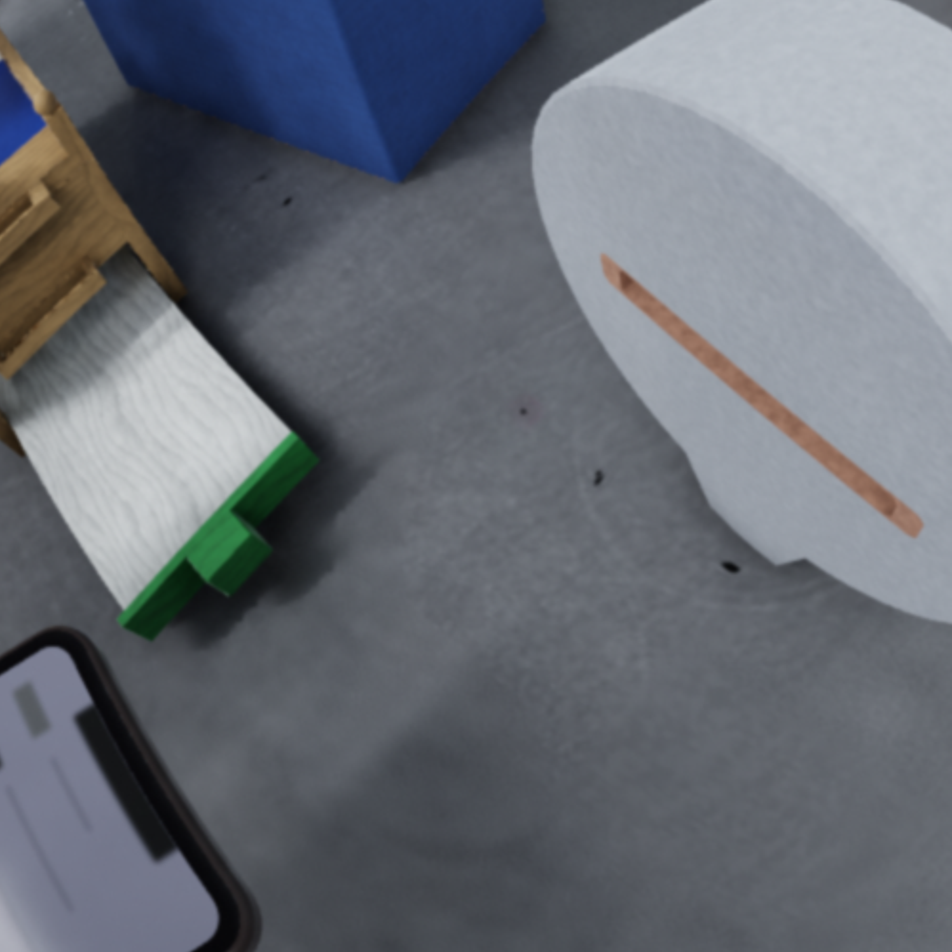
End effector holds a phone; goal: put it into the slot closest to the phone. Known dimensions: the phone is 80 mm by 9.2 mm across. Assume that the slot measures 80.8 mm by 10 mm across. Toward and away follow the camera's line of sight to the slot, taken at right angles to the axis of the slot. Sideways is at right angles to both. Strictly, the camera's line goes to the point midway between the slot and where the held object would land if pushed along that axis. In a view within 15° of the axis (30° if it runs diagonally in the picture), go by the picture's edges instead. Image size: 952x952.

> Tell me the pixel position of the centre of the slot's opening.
x=746, y=388
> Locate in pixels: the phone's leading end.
x=164, y=765
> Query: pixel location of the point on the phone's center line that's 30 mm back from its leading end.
x=56, y=835
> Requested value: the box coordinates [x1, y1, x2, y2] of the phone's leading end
[83, 625, 270, 912]
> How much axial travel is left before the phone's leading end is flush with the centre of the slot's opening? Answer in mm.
144.9 mm
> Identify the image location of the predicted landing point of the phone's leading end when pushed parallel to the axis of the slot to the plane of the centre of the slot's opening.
x=697, y=337
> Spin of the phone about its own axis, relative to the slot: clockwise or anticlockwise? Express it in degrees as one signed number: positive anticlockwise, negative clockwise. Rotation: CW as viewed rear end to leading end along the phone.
0
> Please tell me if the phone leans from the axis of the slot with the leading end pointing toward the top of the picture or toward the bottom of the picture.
down
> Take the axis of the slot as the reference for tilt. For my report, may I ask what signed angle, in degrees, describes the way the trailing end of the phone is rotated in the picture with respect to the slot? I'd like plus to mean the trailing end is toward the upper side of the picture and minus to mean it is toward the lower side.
+3°
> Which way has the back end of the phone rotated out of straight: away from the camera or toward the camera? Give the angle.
Toward the camera, 14°
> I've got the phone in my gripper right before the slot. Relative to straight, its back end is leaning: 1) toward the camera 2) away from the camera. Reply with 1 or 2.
1
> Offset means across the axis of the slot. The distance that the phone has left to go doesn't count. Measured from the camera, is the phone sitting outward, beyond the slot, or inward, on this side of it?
Outward
